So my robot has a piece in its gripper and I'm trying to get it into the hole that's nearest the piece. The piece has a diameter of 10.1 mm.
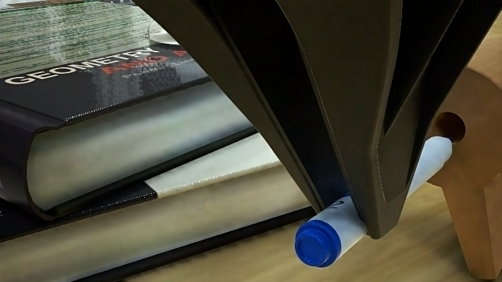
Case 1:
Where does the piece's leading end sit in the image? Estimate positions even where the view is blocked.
[450, 140]

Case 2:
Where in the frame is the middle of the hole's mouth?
[448, 128]

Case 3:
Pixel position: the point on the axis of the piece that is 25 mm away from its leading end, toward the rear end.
[425, 159]

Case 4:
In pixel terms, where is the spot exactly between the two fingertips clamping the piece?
[361, 226]

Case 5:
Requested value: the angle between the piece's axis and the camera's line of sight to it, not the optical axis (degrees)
21.7

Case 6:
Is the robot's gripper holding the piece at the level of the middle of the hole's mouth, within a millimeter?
yes

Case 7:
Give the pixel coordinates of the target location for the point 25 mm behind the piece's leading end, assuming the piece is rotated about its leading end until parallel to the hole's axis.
[423, 163]

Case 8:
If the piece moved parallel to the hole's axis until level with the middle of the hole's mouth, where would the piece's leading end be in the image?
[450, 139]

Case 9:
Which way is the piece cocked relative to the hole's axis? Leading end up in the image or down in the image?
down

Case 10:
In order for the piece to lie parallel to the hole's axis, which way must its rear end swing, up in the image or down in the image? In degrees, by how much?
3.6 degrees down

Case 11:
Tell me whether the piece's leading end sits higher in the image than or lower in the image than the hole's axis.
lower

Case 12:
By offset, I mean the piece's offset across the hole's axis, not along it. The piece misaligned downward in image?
Yes

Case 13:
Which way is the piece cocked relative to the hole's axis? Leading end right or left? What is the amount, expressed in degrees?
1.0 degrees left

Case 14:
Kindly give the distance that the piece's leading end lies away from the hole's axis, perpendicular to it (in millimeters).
3.9
